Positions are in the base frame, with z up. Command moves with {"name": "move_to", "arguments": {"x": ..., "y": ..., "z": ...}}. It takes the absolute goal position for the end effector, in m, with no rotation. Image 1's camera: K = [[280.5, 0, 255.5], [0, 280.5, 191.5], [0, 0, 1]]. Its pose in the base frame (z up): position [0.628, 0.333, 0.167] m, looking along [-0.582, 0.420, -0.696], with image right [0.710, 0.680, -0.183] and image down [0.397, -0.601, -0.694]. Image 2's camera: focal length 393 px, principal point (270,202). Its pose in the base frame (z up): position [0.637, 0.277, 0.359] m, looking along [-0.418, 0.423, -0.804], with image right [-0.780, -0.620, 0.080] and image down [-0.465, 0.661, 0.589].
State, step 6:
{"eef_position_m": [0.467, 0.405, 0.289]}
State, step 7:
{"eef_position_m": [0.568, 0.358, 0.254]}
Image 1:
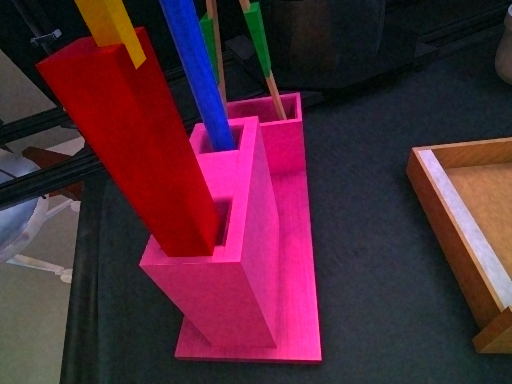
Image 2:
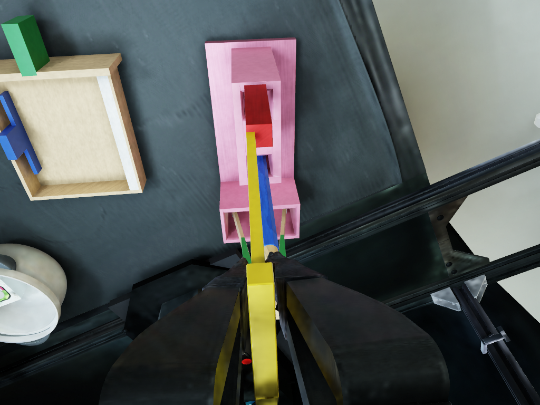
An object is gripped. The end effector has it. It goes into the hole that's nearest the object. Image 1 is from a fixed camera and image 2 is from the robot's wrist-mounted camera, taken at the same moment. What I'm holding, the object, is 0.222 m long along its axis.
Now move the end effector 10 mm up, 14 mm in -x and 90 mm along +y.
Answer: {"name": "move_to", "arguments": {"x": 0.554, "y": 0.448, "z": 0.264}}

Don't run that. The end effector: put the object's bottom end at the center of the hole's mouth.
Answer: {"name": "move_to", "arguments": {"x": 0.562, "y": 0.364, "z": 0.253}}

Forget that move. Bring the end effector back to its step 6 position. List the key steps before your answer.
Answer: Now at [0.568, 0.358, 0.254]
Move by [-0.101, 0.047, 0.035]
x: 0.568 - 0.101 = 0.467
y: 0.358 + 0.047 = 0.405
z: 0.254 + 0.035 = 0.289
Answer: {"name": "move_to", "arguments": {"x": 0.467, "y": 0.405, "z": 0.289}}
